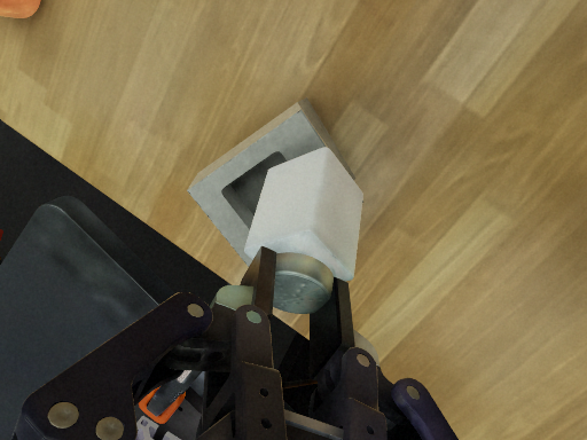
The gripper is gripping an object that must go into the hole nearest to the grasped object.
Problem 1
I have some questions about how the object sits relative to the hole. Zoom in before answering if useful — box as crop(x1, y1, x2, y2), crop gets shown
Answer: crop(150, 0, 490, 340)
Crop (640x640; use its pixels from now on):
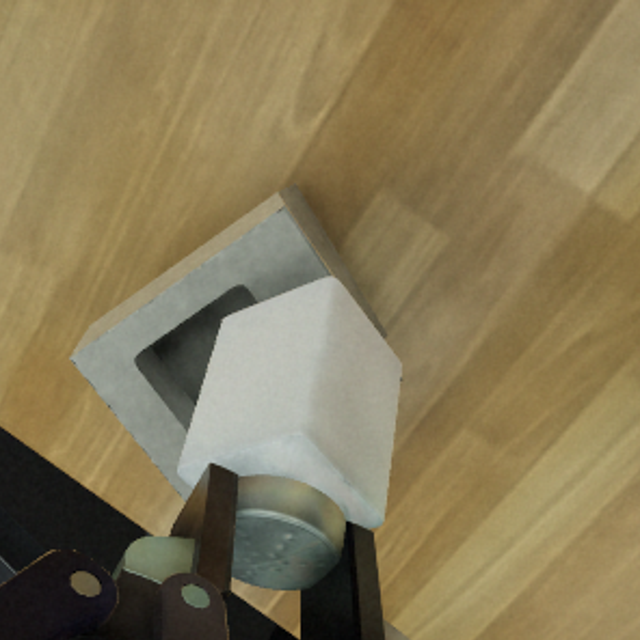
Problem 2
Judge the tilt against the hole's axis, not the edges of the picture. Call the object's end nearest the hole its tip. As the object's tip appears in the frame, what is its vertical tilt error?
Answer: Tip tilted up
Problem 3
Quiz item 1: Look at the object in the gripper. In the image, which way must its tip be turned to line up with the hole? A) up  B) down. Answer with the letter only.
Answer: B
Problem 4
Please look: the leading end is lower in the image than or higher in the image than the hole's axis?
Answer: higher
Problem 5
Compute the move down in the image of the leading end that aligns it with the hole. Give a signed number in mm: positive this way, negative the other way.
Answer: 14
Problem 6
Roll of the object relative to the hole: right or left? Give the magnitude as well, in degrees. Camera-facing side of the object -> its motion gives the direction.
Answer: 2.3° right
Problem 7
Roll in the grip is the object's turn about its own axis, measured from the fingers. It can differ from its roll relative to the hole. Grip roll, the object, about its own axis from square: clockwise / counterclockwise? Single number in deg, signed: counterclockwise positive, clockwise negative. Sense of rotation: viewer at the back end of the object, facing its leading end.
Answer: -29.9
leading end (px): [313, 340]
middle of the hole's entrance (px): [226, 374]
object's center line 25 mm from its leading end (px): [298, 412]
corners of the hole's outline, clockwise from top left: [129, 358], [242, 280], [321, 390], [211, 463]
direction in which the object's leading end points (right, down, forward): [0.18, -0.75, 0.63]
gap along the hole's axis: 15 mm
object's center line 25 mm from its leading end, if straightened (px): [322, 366]
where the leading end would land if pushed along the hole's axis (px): [308, 326]
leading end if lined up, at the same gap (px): [226, 391]
